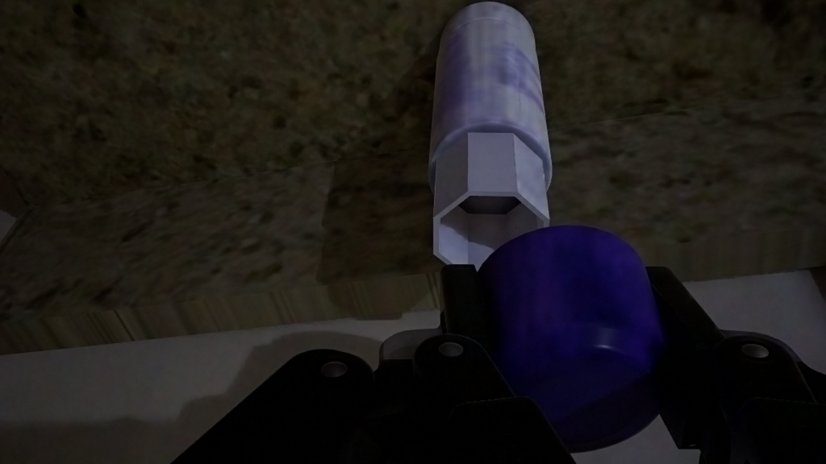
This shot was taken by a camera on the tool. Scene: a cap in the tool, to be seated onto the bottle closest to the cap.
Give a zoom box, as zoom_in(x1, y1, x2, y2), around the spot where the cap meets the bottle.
zoom_in(280, 0, 740, 460)
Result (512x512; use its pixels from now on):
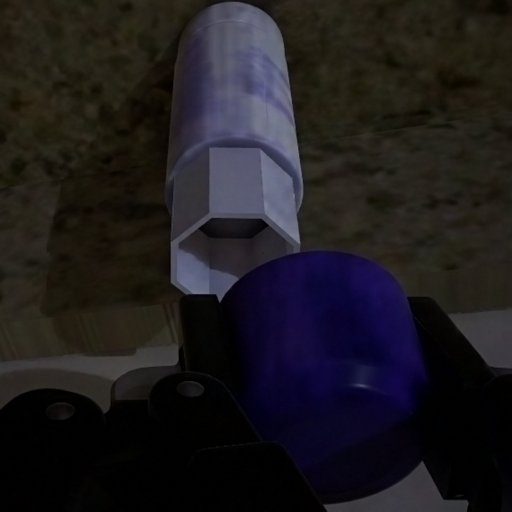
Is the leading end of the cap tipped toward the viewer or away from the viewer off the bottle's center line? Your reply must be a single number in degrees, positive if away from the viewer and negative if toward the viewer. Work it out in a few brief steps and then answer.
If it were straight, the cap would be seen about 43° from end-on
It's seen about 47° from end-on
Its tail end leans 47 - 43 = 4° away from the viewer, so its leading end points toward the viewer
Answer: -4
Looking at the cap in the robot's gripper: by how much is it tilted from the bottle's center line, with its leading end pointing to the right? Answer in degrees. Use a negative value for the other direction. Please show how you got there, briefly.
Leading end at [308, 317]
30 mm back along its center line: [335, 449]
If it were straight, that would be at [324, 442]
The difference has a component of 11.3 px to the right
At about 6.24 px/mm, that's 11.3 / 6.24 = 1.8 mm
Its tail end leans asin(1.8 / 30) = 3° that way, so its leading end points to the left
Answer: -3
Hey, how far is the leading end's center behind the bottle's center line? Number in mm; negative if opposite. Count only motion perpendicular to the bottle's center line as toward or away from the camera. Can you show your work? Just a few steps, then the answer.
Leading end at [308, 317], bottle at [235, 263]
Gap along the axis ≈ 33.9 mm
Pushed straight on, it lands at [295, 211]
Its miss has a component of 47.2 px toward the viewer
Scale that way ≈ 3.51 px/mm
Offset = 47.2 / 3.51 = 13.4 mm
Answer: -13.4
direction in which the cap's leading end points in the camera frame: [-0.01, -0.67, 0.74]
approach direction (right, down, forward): [0.06, -0.63, 0.77]
